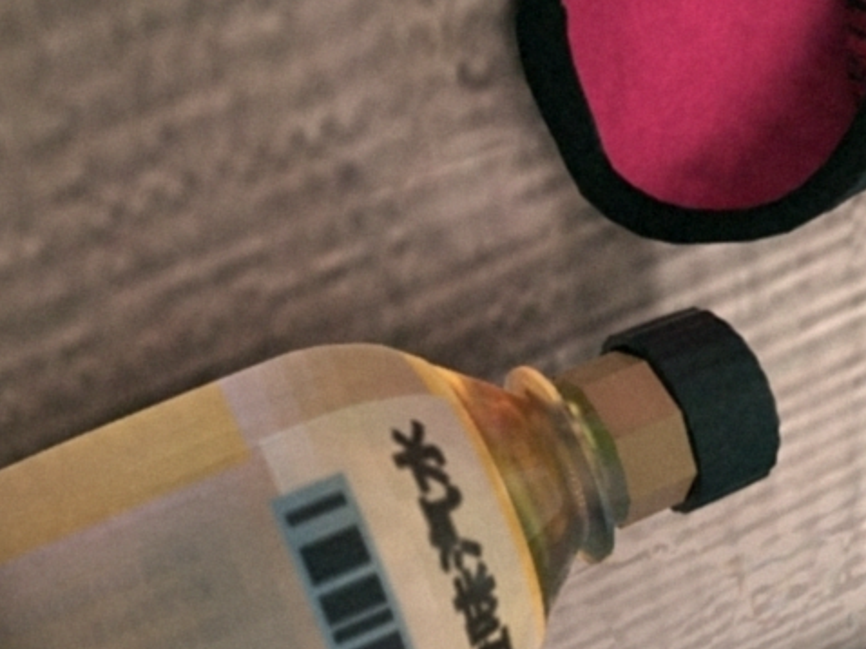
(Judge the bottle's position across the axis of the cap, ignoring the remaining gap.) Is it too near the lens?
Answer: Yes
